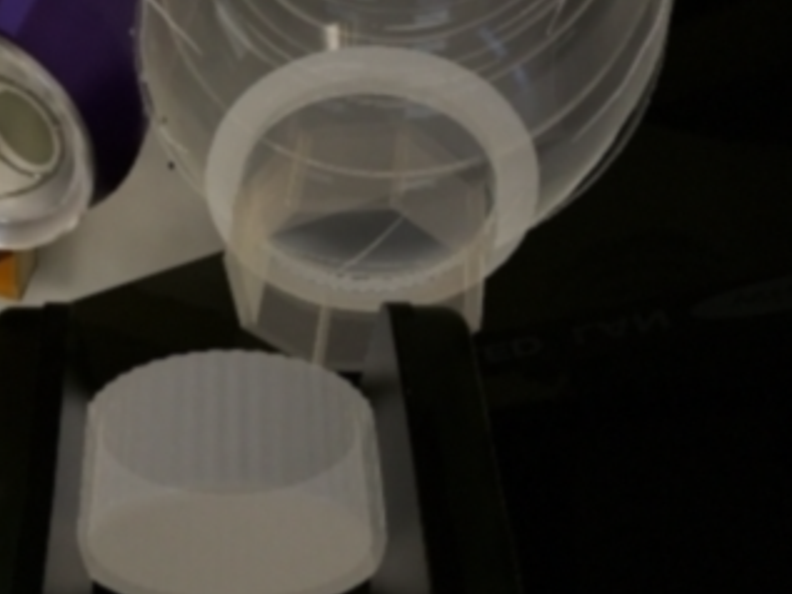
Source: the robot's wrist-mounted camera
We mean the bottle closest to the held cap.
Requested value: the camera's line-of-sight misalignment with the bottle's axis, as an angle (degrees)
47
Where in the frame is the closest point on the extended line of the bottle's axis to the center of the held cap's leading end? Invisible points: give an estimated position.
(344, 363)
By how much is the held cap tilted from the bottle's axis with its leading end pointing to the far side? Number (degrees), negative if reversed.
-1
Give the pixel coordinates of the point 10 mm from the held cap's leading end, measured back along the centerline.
(228, 528)
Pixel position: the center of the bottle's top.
(353, 294)
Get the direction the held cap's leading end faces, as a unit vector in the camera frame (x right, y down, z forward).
[0.01, -0.82, 0.57]
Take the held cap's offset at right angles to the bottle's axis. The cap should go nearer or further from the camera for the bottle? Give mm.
Nearer, 14.7 mm.
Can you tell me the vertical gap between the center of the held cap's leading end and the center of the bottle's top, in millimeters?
7.9
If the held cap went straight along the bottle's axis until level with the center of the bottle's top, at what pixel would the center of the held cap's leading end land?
(241, 373)
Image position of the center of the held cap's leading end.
(228, 436)
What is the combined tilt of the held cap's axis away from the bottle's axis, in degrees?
11
